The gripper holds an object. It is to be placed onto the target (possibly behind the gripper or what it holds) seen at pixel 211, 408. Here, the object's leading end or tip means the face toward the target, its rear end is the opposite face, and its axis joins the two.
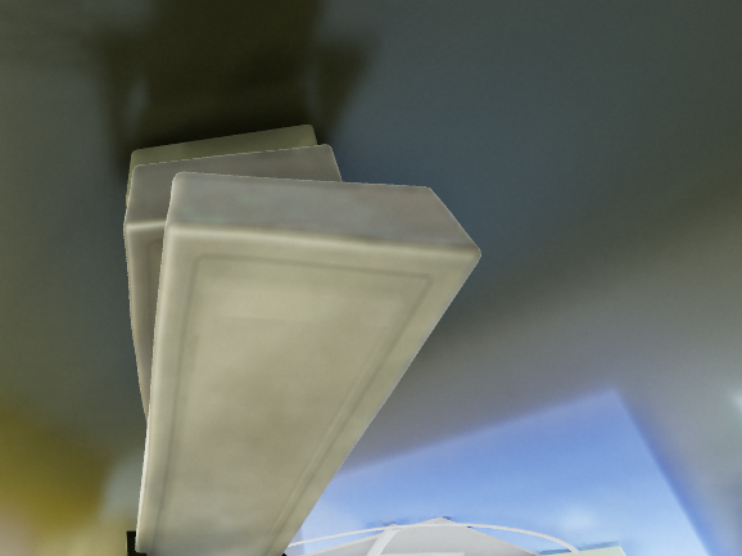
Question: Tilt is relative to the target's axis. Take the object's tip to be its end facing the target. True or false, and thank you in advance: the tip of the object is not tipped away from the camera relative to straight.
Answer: False
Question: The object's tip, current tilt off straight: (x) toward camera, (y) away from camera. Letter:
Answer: y
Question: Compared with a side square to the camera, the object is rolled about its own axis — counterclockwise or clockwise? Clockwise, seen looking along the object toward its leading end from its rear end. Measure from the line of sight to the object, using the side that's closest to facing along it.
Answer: Clockwise
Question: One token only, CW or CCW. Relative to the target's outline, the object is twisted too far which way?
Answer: CW
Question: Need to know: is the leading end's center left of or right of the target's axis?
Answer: Right
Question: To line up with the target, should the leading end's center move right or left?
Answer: Left
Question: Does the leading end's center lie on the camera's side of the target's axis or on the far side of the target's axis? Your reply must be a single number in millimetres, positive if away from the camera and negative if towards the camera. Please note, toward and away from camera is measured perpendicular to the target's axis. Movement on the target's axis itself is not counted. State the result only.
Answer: -11
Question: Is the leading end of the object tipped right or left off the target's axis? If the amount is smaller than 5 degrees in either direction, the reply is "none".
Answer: none
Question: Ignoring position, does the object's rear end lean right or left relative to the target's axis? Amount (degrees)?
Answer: Right, 1 degree
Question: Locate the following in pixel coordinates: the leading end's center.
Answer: (225, 426)
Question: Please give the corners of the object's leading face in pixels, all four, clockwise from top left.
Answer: (173, 168), (434, 183), (249, 541), (136, 529)
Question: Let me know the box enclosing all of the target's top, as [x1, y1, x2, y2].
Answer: [116, 202, 352, 494]
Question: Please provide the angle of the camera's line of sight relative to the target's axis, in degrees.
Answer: 52 degrees
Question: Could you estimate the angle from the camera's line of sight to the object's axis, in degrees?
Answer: 44 degrees
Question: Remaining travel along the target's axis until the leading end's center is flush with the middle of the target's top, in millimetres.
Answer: 16 mm
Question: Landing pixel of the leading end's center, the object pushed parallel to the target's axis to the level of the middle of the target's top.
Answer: (223, 384)
